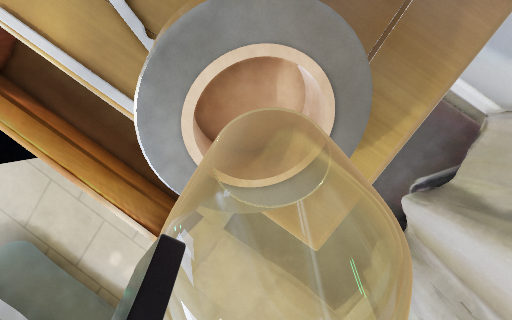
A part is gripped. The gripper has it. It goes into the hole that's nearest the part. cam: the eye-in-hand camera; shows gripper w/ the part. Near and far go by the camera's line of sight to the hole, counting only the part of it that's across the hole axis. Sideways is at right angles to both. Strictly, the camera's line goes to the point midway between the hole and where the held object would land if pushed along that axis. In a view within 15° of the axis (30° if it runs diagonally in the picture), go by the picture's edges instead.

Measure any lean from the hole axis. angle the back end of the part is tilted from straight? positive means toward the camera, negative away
+5°
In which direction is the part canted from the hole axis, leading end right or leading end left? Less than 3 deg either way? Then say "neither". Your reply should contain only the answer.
Right
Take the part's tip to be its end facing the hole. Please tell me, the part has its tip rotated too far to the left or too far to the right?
Too far to the right.
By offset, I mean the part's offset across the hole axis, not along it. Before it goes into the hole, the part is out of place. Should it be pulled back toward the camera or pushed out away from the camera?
Pulled back
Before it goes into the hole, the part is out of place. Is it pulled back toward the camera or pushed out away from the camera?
Pushed out
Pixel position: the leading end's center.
[271, 162]
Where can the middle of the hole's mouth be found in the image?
[261, 125]
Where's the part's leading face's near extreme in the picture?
[248, 110]
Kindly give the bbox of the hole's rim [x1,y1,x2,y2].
[192, 56, 325, 179]
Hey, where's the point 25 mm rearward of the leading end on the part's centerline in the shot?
[273, 190]
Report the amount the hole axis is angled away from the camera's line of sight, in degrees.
29
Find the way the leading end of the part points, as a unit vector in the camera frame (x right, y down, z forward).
[0.01, -0.55, 0.84]
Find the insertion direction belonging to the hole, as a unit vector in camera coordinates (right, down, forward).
[-0.20, -0.54, 0.82]
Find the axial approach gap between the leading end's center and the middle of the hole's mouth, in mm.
25.4
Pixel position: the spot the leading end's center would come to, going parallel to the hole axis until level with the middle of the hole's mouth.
[261, 141]
